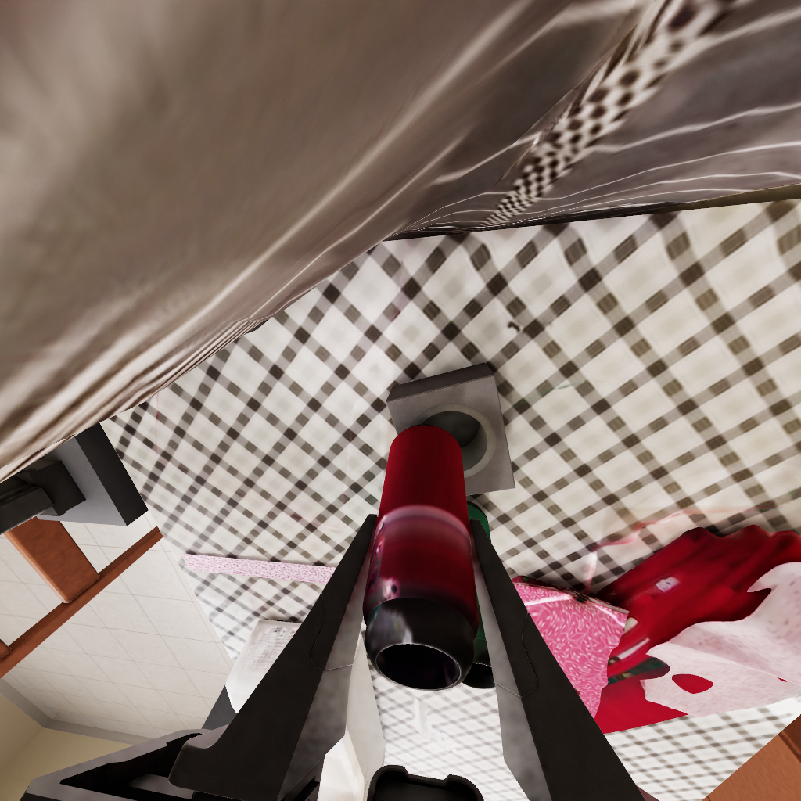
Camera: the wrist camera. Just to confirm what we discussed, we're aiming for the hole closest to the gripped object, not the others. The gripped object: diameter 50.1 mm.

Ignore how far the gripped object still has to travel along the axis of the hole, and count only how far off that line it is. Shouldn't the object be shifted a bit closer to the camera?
Yes
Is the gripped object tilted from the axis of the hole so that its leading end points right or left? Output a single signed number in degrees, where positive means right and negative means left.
0
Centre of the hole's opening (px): [450, 443]
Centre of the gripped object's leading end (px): [425, 450]
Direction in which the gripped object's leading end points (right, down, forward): [0.11, -0.37, 0.92]
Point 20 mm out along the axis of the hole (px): [452, 459]
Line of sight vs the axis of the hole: 31°
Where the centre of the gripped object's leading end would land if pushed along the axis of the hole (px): [425, 447]
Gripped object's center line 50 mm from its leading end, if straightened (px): [423, 502]
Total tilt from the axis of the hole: 1°
